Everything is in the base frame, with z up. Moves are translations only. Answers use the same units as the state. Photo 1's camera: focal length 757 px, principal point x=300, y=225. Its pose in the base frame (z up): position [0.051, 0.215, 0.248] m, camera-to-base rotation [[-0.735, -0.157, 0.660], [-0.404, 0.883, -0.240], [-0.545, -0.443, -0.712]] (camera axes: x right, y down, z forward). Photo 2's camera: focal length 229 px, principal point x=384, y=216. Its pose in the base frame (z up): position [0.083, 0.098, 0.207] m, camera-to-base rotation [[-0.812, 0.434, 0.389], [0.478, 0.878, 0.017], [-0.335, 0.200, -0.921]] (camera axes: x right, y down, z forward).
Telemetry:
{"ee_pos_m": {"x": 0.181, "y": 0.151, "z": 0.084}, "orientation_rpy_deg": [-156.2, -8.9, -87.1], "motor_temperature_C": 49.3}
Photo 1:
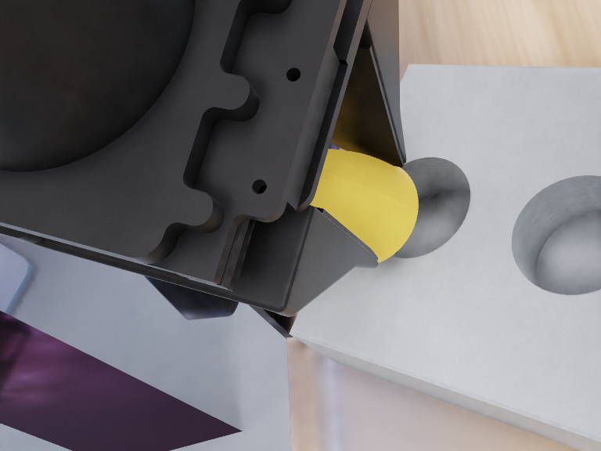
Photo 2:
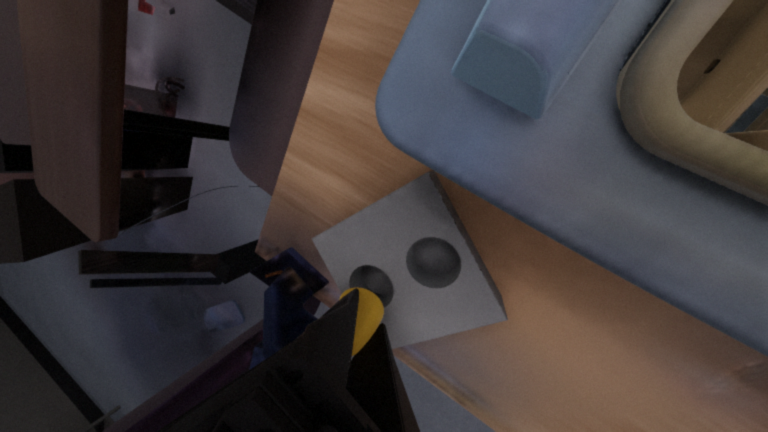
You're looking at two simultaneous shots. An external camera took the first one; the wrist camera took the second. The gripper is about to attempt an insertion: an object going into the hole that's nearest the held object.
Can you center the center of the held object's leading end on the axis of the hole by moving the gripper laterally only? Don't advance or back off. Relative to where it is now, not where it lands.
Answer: {"x": -0.009, "y": -0.008, "z": 0.000}
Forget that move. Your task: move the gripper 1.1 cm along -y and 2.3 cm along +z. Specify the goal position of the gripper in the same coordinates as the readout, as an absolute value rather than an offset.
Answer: {"x": 0.181, "y": 0.140, "z": 0.107}
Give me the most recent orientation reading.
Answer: [-156.2, -8.9, -87.1]
